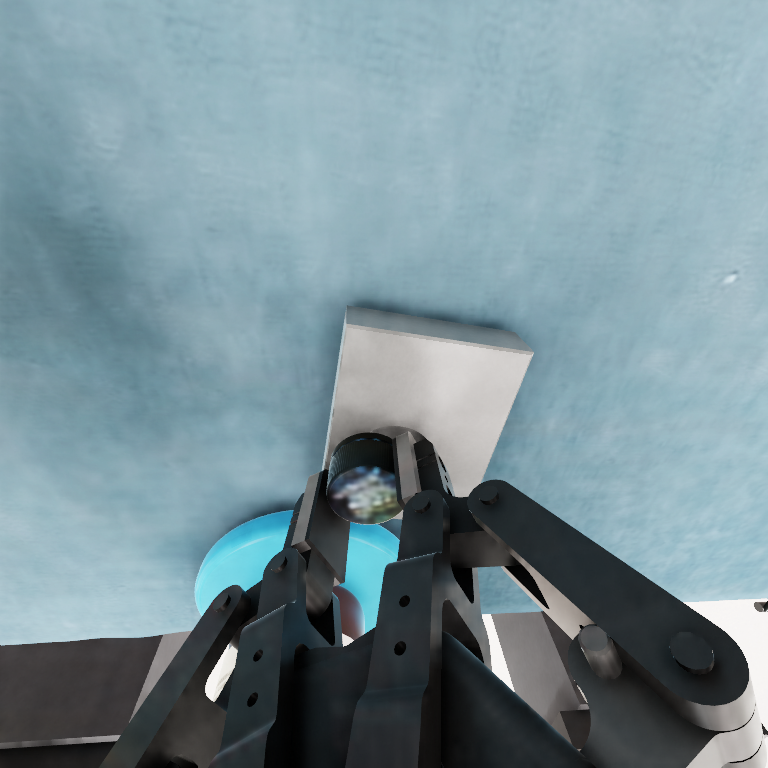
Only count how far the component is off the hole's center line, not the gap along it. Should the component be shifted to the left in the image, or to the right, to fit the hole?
It should be shifted to the right.
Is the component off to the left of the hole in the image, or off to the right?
It's off to the left.
